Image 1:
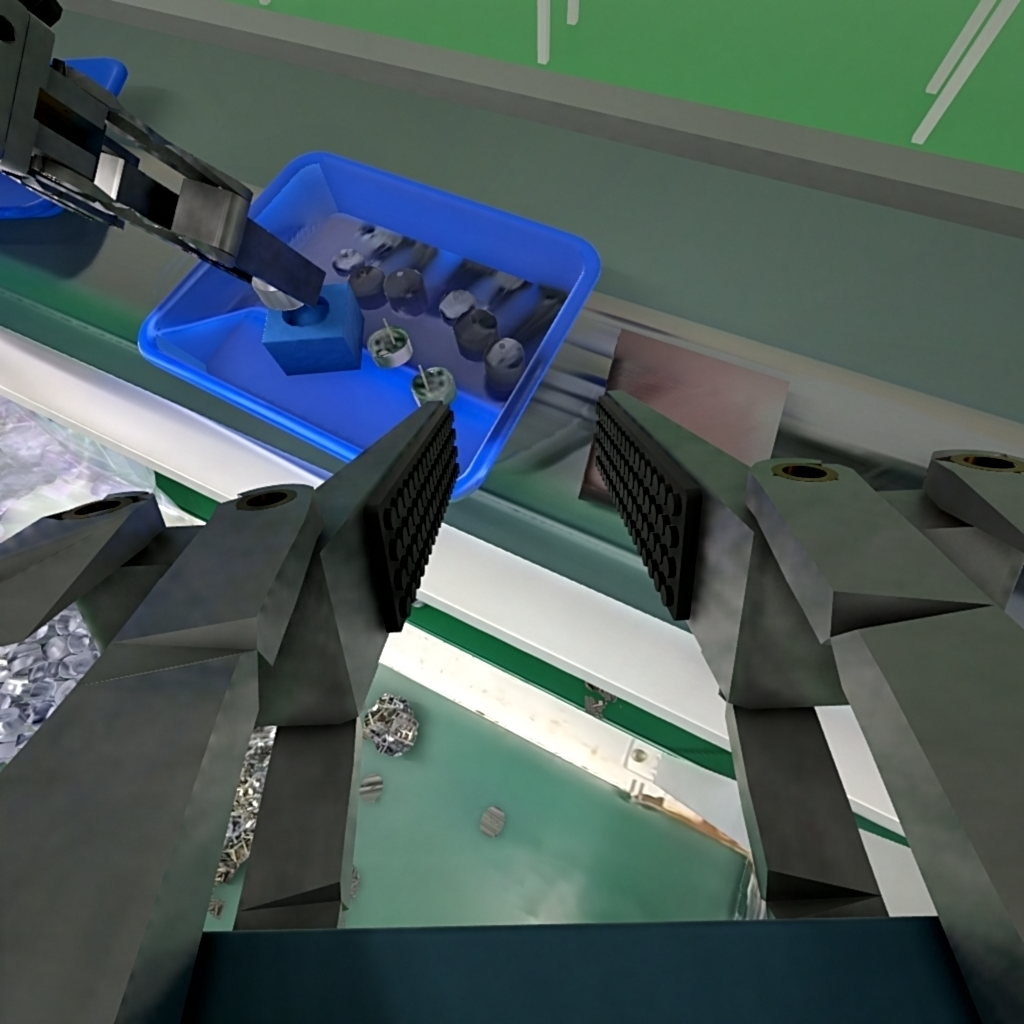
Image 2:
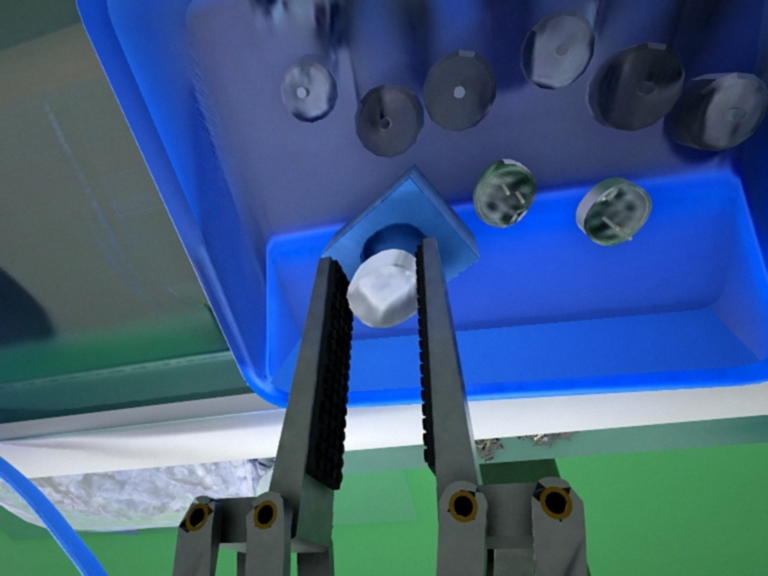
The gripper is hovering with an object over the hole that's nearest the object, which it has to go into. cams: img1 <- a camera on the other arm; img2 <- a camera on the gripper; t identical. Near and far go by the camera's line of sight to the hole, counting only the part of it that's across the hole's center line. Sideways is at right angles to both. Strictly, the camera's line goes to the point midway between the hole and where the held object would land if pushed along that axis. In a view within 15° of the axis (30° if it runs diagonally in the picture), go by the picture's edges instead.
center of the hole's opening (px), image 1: (305, 310)
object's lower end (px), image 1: (288, 295)
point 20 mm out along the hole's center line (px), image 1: (290, 284)
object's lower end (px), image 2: (389, 280)
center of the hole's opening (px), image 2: (395, 256)
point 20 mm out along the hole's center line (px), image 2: (390, 275)
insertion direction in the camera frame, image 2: [0.12, -0.43, 0.90]
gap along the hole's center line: 14.7 mm
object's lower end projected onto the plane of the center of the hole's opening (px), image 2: (393, 266)
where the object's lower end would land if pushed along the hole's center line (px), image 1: (299, 314)

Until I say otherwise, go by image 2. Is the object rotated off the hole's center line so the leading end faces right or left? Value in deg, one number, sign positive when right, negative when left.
1

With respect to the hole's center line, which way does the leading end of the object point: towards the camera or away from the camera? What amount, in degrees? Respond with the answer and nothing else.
0°

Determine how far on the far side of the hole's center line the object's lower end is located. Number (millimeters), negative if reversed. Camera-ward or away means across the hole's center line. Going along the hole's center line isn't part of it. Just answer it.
4.6

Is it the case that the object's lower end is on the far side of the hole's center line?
yes

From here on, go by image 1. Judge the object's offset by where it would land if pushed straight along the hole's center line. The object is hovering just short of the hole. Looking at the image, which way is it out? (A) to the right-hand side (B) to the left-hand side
B

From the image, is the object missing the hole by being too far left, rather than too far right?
Yes
